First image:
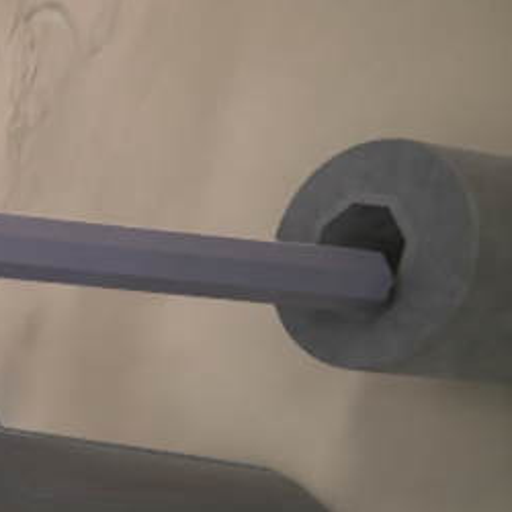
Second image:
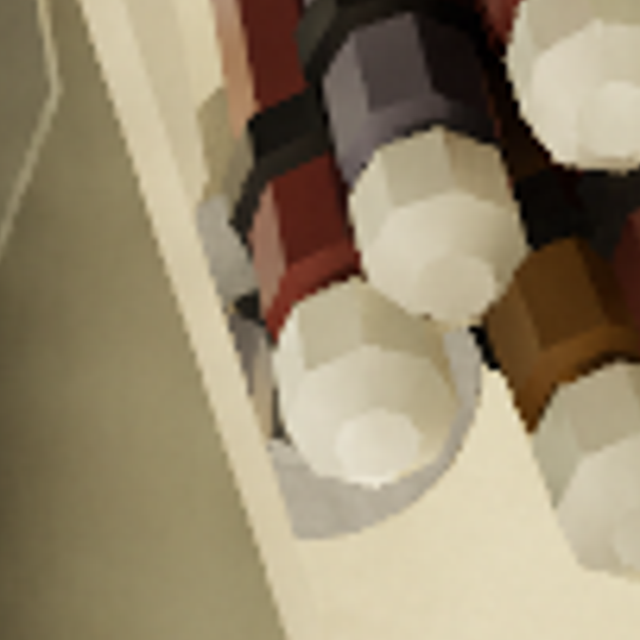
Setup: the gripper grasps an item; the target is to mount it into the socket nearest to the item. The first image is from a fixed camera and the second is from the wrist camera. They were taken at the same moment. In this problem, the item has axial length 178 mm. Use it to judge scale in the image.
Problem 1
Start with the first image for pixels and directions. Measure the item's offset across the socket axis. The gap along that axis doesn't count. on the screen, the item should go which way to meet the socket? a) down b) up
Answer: b

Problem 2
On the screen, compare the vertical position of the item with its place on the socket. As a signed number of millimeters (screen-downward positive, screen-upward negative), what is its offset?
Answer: +3 mm

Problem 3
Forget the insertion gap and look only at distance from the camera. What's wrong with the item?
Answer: Too close to the camera.

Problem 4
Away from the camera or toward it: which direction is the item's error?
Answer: Toward the camera.

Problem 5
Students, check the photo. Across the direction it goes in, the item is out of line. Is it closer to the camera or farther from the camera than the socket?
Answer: Closer

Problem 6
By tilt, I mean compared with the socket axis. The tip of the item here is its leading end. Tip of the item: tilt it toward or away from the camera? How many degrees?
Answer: Away, 4°

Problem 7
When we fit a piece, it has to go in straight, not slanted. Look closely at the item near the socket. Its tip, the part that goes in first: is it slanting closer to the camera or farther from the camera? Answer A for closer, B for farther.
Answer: A
